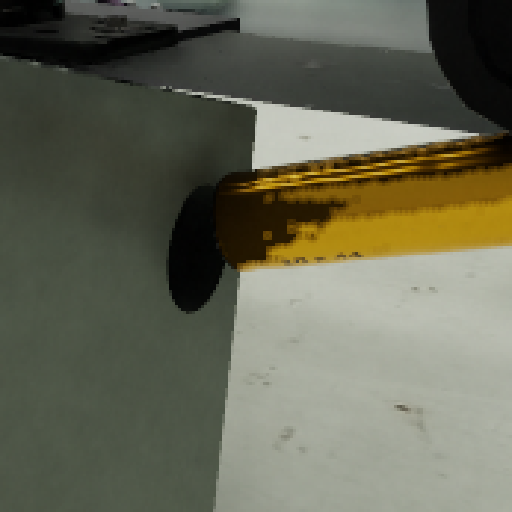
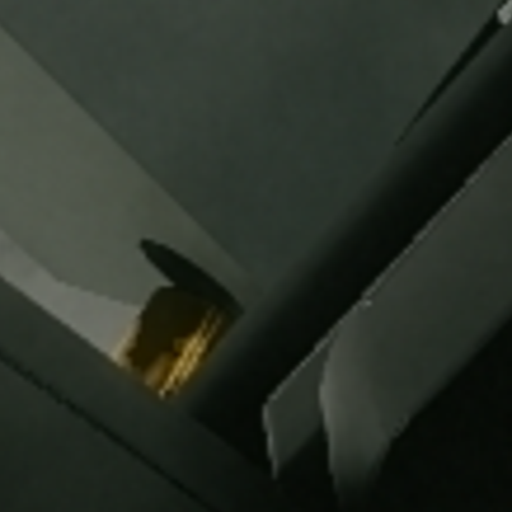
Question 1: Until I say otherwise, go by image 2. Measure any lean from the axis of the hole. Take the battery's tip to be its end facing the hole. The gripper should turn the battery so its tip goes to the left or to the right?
So the tip goes to the right.

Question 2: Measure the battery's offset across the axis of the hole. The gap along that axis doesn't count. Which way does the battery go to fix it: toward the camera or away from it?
Away from the camera, 1.9 mm.

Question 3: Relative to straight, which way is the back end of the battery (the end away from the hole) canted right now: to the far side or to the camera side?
Camera side

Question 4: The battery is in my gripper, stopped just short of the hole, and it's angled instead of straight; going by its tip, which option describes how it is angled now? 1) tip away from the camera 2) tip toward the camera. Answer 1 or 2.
1

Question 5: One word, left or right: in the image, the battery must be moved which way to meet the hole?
left

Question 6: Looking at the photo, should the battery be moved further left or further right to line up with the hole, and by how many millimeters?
Further left, 2.6 mm

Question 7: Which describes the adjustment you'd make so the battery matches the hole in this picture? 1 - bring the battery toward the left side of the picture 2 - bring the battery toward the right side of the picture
1
